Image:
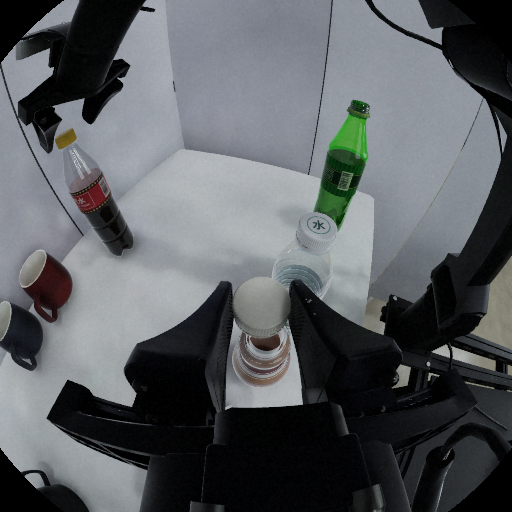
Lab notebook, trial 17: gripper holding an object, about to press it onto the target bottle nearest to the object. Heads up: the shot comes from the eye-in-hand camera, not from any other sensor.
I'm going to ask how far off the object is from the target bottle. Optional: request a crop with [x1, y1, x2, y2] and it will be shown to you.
[180, 250, 310, 380]
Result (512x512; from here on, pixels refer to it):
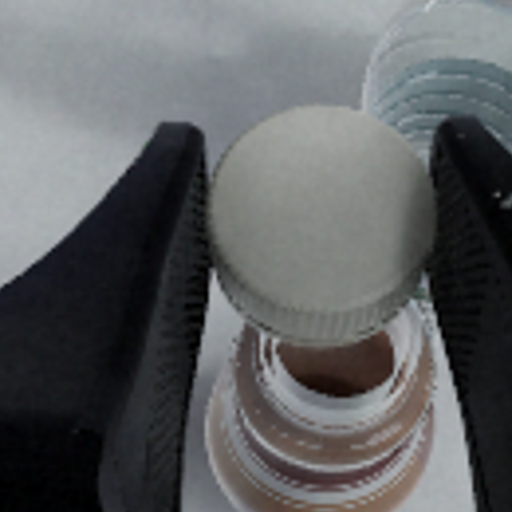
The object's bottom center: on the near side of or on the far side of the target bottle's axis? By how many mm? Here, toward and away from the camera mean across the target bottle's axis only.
9.6 mm to the far side
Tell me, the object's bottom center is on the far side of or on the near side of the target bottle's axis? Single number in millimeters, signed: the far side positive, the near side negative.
9.6
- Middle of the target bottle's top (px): [341, 331]
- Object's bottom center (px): [318, 245]
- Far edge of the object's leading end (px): [332, 151]
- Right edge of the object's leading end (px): [424, 258]
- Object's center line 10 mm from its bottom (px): [320, 218]
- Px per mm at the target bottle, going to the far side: 6.1
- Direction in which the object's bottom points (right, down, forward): [-0.01, 0.59, 0.81]
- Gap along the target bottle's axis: 10.8 mm
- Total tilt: 0°
